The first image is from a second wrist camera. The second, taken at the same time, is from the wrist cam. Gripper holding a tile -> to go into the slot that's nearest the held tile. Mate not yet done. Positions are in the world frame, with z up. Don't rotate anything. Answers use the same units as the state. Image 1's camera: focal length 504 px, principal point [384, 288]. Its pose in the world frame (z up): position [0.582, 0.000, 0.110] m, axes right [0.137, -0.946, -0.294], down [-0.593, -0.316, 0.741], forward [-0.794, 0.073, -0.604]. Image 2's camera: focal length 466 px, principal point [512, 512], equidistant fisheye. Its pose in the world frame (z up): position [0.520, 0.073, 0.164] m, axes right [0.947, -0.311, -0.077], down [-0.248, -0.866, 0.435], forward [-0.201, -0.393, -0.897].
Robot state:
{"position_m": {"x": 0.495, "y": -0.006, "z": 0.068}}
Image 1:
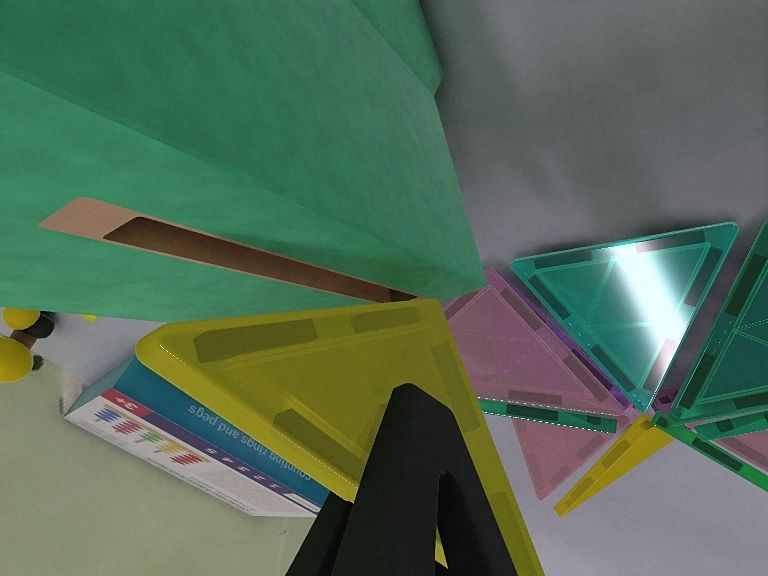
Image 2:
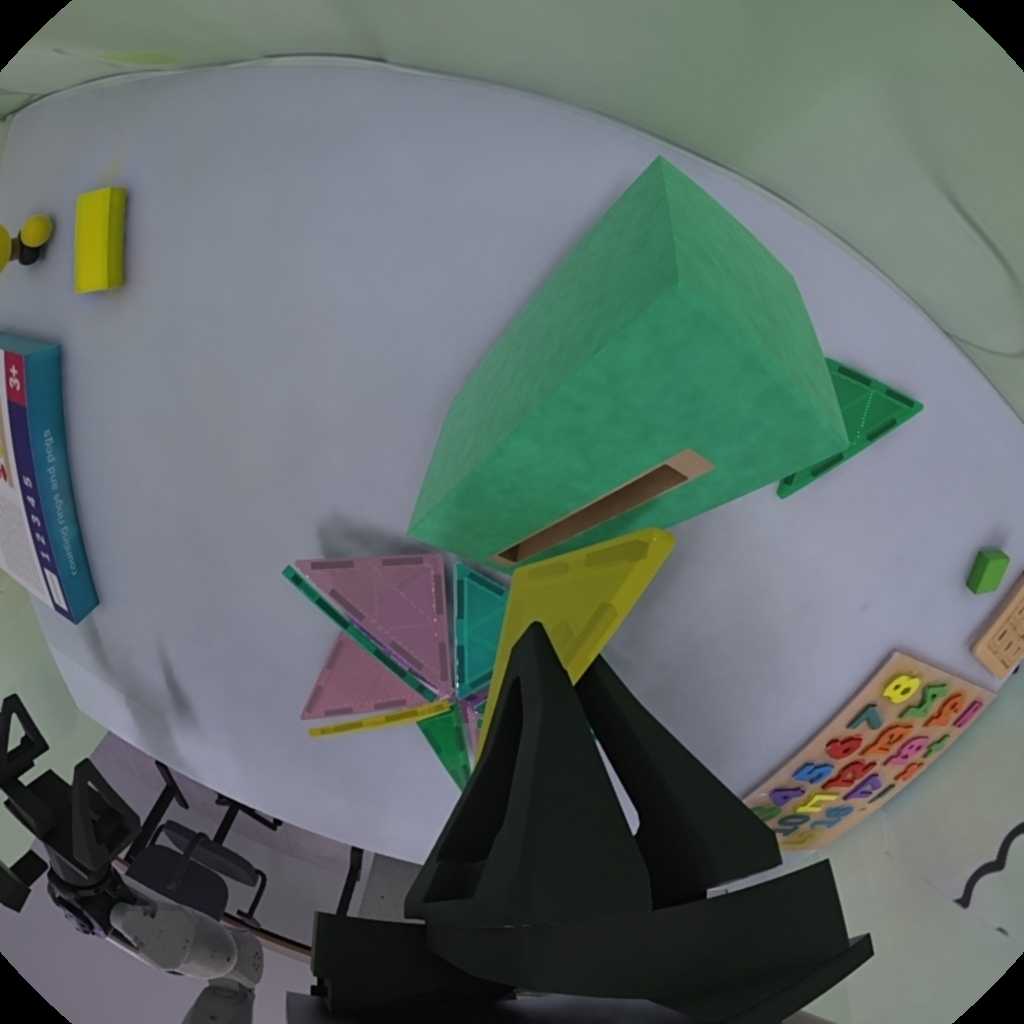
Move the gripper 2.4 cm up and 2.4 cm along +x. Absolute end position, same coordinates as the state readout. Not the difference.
{"x": 0.519, "y": -0.006, "z": 0.092}
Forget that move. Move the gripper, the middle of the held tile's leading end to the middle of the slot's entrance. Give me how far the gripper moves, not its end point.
{"x": 0.001, "y": 0.006, "z": -0.005}
